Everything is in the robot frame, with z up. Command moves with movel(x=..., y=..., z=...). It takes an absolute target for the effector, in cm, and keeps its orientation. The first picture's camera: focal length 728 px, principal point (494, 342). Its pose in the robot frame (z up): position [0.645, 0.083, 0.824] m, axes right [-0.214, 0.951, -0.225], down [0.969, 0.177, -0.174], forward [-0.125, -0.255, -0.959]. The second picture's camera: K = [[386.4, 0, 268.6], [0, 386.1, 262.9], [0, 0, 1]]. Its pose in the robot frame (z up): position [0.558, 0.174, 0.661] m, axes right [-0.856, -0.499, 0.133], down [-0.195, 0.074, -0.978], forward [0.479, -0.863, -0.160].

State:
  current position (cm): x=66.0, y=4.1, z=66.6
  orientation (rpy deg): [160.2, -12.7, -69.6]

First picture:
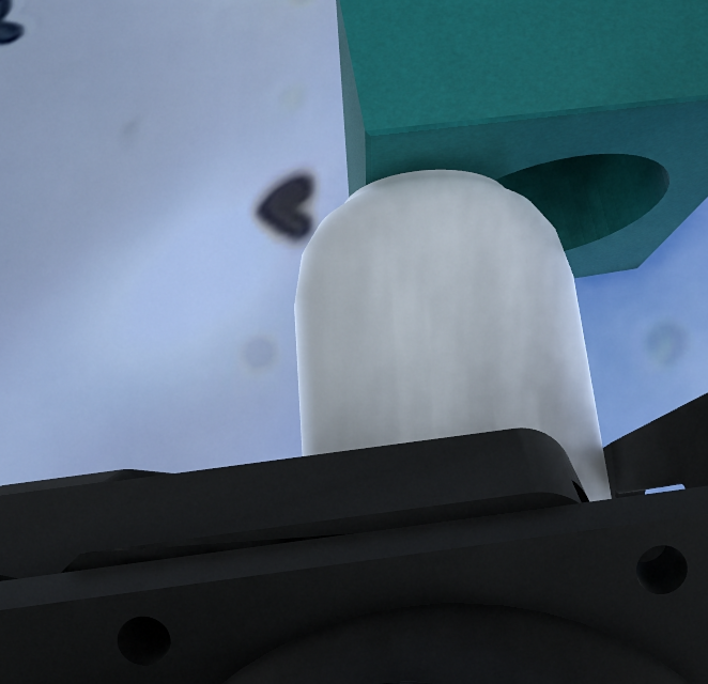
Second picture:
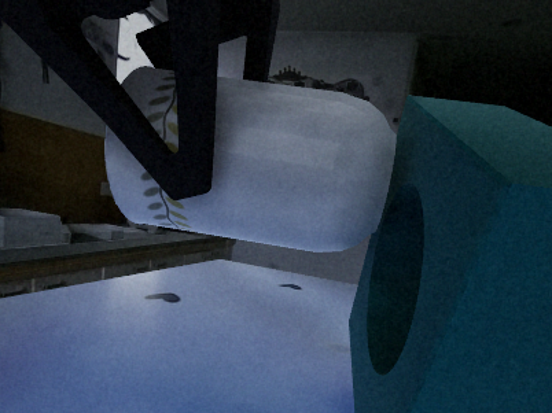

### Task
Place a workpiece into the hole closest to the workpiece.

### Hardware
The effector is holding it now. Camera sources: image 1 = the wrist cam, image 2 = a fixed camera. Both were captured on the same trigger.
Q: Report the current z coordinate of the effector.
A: 66.6
